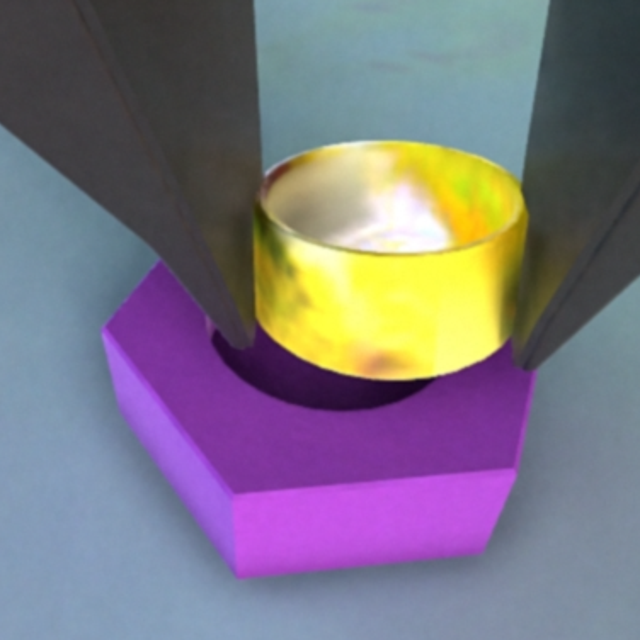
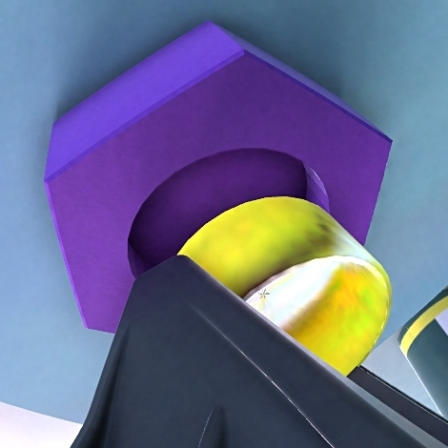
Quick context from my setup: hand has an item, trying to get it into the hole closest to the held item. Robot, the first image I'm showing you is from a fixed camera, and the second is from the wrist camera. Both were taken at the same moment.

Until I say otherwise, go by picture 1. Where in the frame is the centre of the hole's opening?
(330, 308)
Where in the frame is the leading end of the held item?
(380, 298)
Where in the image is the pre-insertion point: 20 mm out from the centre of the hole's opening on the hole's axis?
(339, 207)
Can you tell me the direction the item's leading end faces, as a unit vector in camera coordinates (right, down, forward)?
[0.05, 0.85, 0.53]
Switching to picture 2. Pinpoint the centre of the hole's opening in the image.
(233, 242)
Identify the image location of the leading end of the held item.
(257, 286)
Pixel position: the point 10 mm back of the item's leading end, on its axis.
(280, 318)
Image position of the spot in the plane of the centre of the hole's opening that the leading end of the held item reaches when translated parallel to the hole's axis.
(248, 265)
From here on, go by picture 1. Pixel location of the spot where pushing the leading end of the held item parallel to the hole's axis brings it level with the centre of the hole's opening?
(376, 325)
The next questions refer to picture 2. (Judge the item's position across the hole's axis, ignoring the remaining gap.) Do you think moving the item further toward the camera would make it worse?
No
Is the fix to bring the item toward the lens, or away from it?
Toward the lens, 8 mm.
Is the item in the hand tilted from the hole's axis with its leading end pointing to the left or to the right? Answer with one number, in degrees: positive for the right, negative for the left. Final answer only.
-7.3
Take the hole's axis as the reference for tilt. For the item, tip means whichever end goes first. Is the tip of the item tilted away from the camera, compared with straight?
Yes
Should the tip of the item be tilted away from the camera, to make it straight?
No
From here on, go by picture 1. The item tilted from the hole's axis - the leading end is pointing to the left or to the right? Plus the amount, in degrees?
3.8° right
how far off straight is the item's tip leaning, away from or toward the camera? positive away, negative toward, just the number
-9.5°
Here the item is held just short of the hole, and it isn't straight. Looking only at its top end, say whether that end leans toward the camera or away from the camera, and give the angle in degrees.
Away from the camera, 9.5°
